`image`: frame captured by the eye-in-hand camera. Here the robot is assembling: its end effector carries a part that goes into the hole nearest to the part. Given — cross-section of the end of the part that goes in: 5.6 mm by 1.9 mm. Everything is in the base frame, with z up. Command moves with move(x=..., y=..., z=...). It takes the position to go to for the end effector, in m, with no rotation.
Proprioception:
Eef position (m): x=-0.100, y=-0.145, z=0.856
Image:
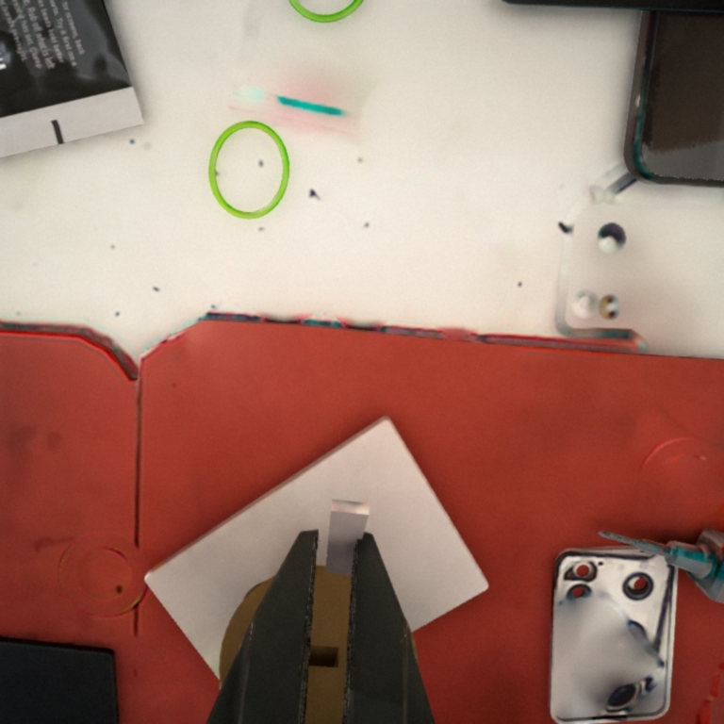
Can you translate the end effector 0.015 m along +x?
move(x=-0.085, y=-0.145, z=0.856)
